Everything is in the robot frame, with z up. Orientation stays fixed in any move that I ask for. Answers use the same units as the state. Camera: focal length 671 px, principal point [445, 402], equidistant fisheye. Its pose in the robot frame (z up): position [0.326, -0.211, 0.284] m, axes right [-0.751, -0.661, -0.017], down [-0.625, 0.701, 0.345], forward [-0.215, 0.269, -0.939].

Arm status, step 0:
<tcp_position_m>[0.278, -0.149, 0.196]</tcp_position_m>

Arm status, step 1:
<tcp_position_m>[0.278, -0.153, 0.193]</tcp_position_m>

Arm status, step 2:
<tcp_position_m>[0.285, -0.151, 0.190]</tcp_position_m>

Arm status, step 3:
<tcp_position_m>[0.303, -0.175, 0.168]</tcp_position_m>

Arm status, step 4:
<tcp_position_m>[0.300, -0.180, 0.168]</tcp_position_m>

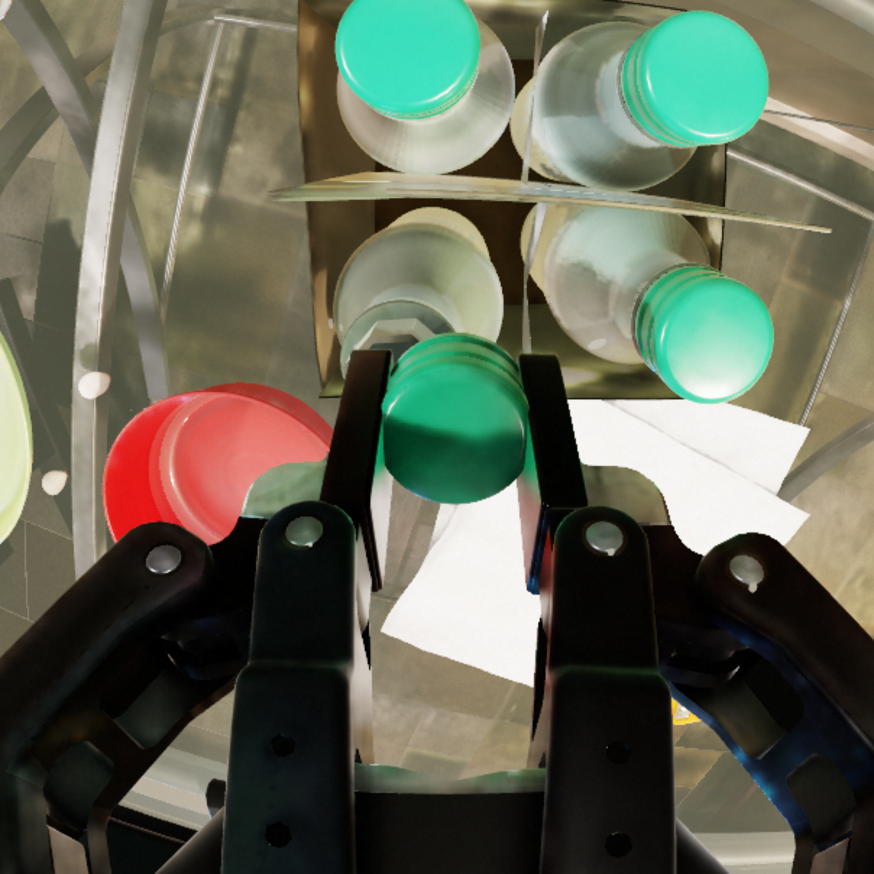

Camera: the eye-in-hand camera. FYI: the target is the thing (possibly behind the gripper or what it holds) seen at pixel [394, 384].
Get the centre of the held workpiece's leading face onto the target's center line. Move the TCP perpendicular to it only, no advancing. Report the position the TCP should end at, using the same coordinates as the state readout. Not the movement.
[0.309, -0.173, 0.168]
